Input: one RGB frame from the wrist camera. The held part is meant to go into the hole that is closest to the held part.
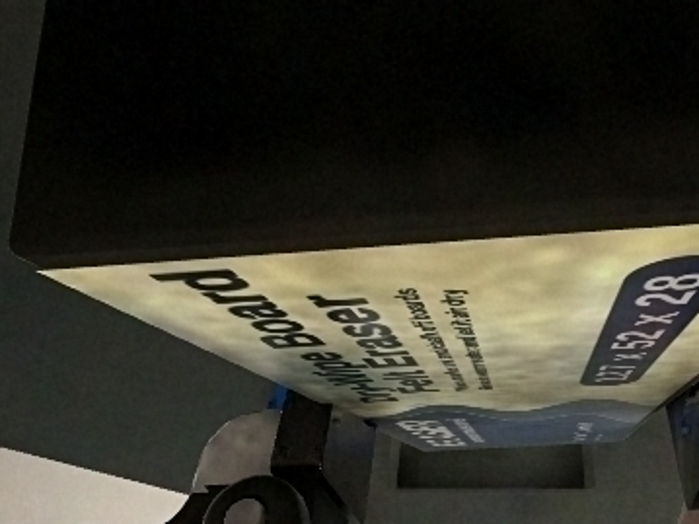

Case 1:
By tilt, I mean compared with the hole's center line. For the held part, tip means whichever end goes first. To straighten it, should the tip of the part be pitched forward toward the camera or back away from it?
The tip should be pitched forward toward the camera.
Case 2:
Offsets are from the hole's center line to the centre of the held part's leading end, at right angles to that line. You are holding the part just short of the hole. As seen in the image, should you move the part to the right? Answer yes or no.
No
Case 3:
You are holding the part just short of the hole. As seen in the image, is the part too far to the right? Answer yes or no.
Yes
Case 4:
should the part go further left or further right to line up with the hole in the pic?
further left
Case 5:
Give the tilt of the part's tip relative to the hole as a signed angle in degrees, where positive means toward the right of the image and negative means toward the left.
+3°
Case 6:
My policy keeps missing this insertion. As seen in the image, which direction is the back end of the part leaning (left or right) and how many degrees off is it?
Left, 3 degrees
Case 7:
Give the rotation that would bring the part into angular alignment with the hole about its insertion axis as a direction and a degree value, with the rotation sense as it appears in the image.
clockwise 2 deg
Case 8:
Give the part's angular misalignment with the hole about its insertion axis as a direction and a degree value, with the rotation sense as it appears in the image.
anticlockwise 2 deg
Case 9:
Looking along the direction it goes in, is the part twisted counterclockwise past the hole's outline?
Yes.
